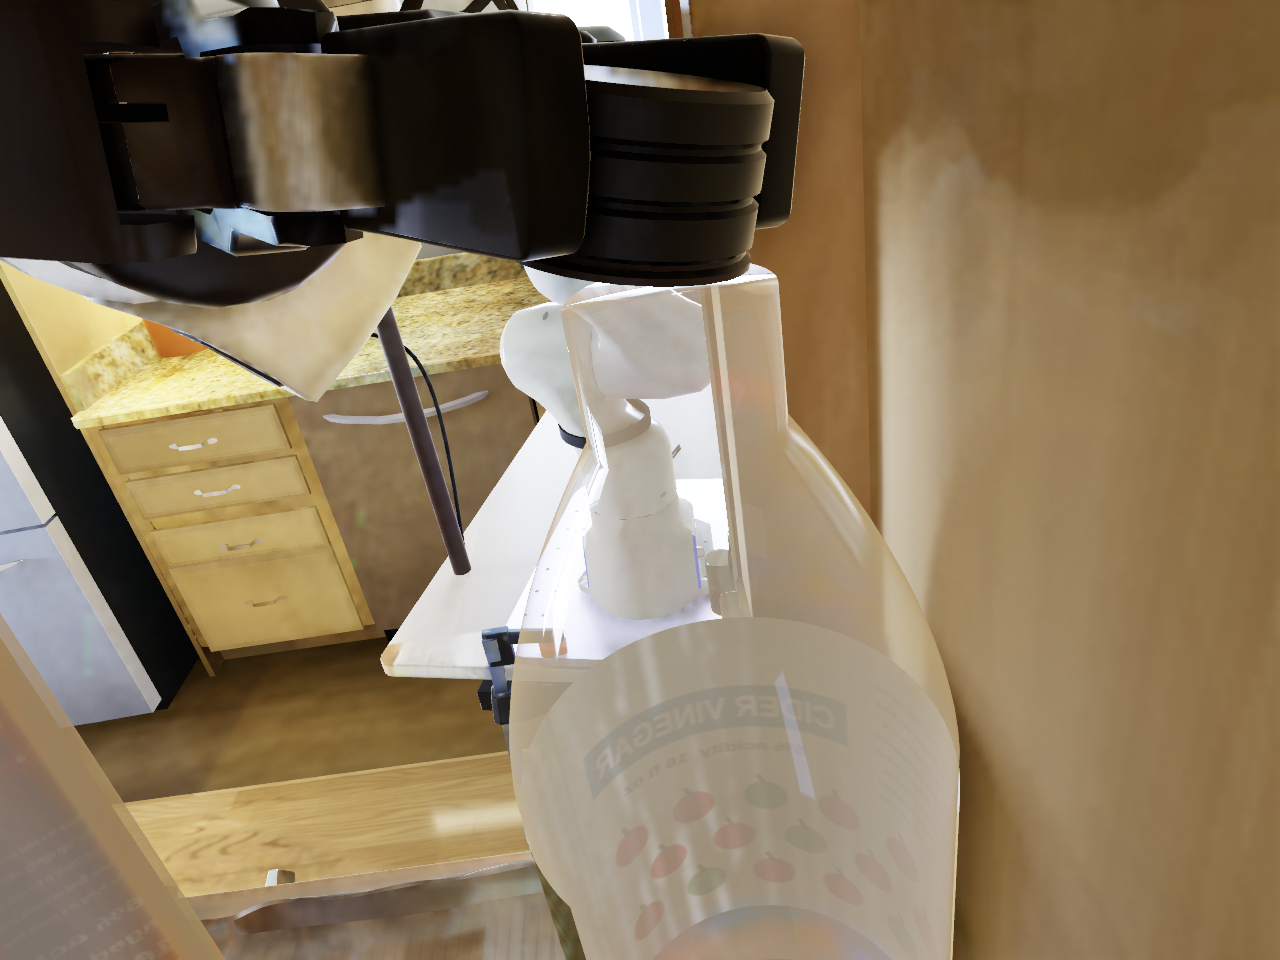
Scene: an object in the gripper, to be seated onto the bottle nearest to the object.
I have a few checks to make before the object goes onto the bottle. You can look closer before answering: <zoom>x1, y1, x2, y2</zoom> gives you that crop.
<zoom>390, 0, 880, 490</zoom>
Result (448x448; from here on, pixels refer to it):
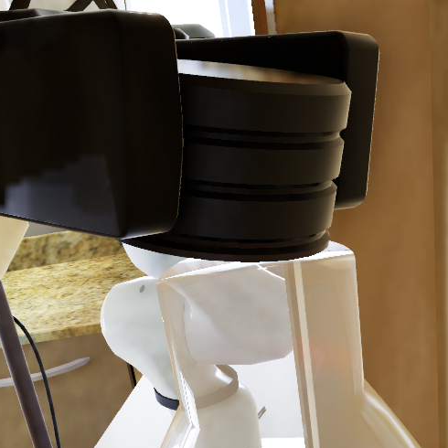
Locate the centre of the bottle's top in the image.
(254, 269)
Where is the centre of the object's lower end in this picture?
(213, 230)
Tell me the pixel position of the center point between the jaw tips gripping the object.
(264, 126)
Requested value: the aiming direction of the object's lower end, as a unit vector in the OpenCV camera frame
[-0.09, 0.88, 0.47]
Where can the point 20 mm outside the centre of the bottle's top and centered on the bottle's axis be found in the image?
(230, 98)
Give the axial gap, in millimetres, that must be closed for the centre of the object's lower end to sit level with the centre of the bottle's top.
4.2 mm
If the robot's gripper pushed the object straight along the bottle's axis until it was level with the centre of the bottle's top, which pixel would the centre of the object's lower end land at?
(218, 262)
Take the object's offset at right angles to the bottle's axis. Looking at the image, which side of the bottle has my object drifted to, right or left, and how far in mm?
Left, 4.4 mm
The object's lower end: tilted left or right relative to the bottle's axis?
Left
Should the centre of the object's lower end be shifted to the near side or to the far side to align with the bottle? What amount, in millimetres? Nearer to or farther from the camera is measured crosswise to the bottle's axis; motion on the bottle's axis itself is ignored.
5.1 mm to the near side
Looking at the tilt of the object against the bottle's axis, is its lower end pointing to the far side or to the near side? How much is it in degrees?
1 degree to the near side
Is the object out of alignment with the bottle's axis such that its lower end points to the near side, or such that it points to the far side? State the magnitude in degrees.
1 degree to the near side
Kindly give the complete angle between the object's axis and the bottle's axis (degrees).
14
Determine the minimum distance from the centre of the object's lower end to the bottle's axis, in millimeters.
6.8
